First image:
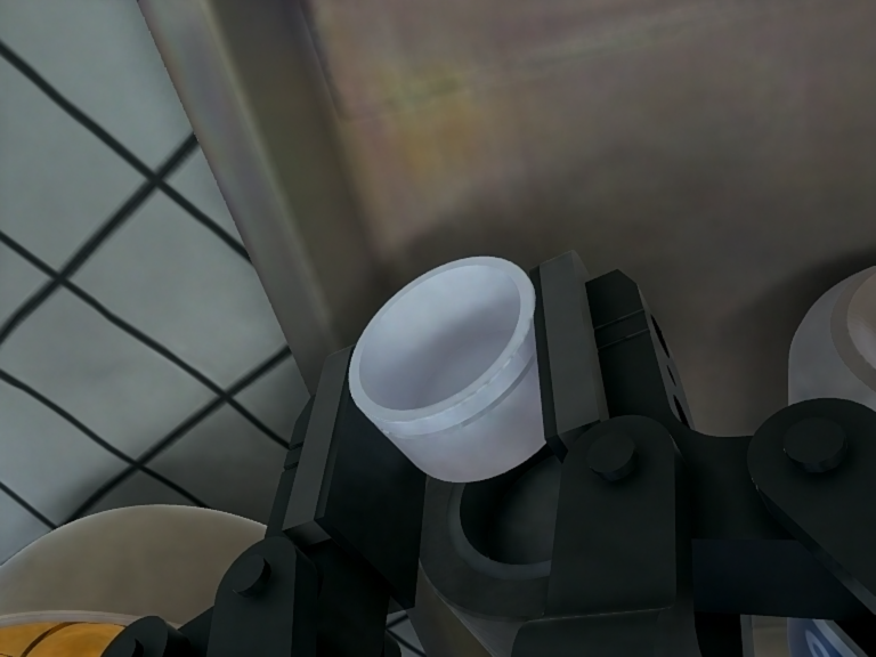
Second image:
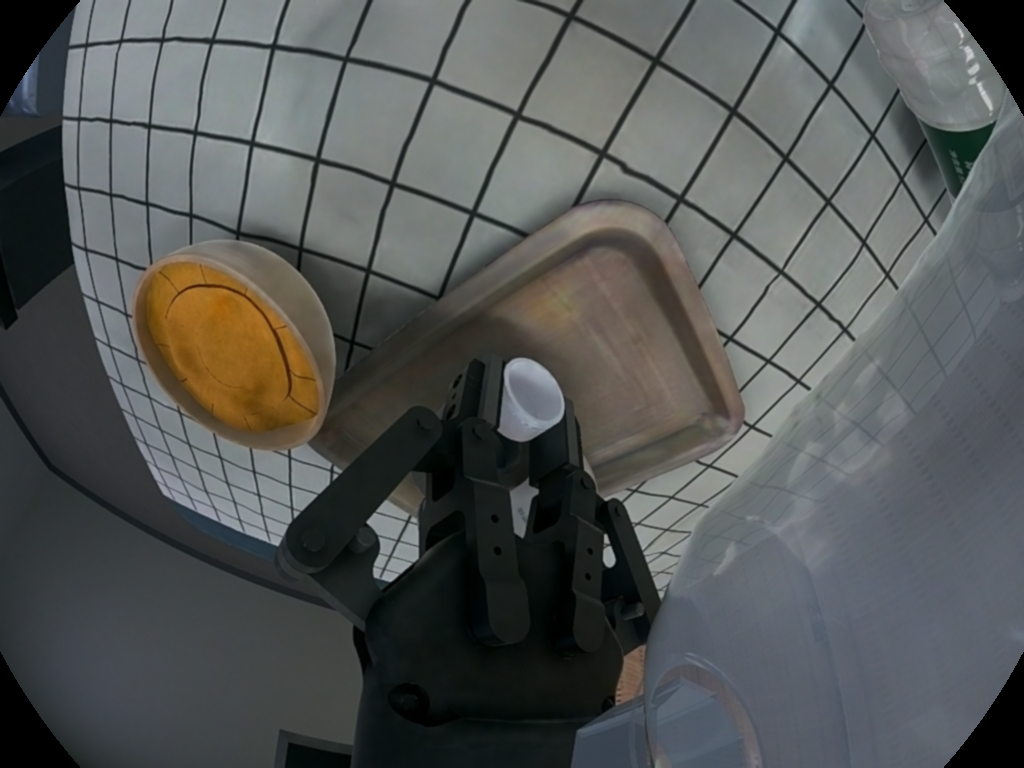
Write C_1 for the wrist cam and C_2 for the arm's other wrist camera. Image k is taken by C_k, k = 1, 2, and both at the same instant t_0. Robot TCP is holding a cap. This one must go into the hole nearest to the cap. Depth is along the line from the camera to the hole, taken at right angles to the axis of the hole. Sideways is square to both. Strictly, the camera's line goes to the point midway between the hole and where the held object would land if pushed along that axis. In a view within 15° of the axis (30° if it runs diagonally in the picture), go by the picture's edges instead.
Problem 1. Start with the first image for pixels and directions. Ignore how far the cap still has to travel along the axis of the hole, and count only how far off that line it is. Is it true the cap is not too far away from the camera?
No
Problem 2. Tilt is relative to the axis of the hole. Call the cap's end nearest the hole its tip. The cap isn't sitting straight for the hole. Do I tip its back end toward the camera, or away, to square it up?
Away
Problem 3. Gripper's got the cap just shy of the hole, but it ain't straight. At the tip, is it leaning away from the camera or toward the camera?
Away
